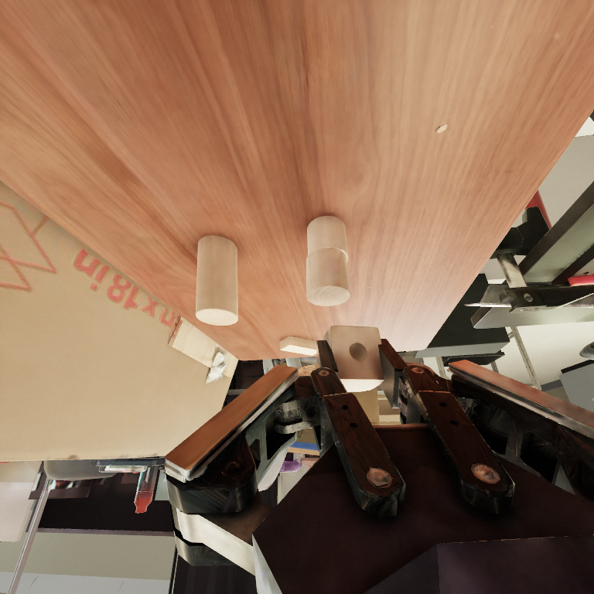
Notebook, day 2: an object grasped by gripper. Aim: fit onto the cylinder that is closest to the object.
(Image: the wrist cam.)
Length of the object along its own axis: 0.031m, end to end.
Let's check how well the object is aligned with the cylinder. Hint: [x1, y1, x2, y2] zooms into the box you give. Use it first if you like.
[280, 250, 460, 430]
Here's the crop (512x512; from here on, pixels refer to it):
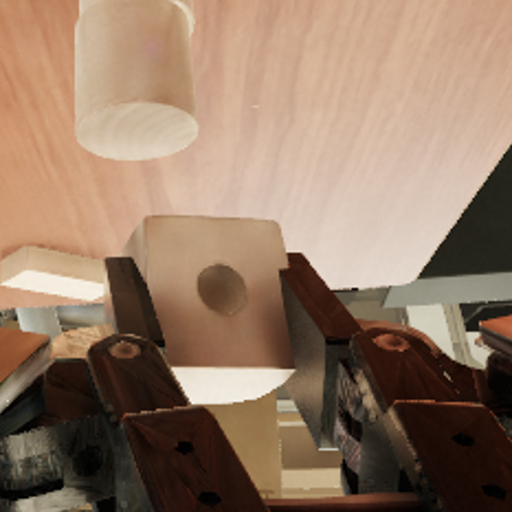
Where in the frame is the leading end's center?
(190, 243)
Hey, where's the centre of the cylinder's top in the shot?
(137, 134)
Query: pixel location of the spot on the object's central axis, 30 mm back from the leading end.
(207, 386)
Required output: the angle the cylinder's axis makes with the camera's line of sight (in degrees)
62°
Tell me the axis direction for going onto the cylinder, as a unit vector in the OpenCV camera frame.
[-0.01, -0.88, 0.47]
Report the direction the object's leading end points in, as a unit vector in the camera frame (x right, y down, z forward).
[-0.02, -0.86, 0.51]
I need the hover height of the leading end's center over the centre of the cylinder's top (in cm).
2.81 cm
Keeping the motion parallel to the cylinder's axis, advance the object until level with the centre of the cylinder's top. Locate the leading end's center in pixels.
(179, 128)
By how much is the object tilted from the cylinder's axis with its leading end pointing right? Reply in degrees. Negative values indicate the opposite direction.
-1
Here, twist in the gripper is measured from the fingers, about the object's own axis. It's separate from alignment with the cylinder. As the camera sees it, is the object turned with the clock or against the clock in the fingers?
with
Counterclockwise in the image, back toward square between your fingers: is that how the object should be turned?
Yes
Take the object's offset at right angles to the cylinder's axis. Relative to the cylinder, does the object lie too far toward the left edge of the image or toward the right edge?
It lies too far toward the right edge.
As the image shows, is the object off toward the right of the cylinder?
Yes
